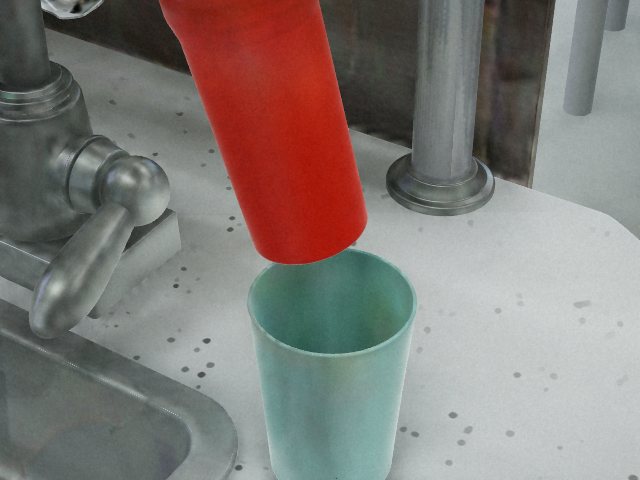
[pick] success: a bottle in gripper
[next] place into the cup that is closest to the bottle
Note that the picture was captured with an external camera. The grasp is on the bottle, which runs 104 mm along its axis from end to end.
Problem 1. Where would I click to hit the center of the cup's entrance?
[332, 298]
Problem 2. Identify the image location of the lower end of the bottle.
[311, 232]
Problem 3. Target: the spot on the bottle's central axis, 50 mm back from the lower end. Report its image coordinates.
[262, 64]
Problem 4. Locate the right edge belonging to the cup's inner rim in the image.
[413, 298]
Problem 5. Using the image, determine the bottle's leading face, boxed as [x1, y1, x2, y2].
[255, 199, 368, 267]
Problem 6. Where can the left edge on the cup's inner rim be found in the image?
[251, 298]
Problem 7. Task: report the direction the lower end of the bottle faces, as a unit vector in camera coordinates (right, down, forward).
[0.24, 0.81, 0.54]
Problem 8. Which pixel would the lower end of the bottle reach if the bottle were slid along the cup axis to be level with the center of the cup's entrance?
[312, 315]
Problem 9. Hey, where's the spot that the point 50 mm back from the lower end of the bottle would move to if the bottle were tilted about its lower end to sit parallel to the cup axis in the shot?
[310, 65]
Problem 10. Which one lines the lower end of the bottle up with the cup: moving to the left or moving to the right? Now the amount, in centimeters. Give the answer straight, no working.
Right, 0.6 cm
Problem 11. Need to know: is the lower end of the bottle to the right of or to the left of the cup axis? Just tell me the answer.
Left
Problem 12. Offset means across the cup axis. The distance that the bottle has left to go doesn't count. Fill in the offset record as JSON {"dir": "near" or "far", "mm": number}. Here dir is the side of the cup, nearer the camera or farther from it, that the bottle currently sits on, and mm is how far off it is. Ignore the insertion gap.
{"dir": "near", "mm": 7}
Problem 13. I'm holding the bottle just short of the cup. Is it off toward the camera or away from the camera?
It's off toward the camera.
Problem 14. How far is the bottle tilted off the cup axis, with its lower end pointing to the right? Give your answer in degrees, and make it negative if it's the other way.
+14
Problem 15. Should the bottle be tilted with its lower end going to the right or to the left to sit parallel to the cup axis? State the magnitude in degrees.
Left, 14 degrees
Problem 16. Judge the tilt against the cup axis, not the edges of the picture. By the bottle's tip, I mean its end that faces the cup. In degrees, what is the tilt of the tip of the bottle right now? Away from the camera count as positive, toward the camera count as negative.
-4°
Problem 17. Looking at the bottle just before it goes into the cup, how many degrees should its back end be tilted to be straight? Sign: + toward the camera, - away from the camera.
+4°
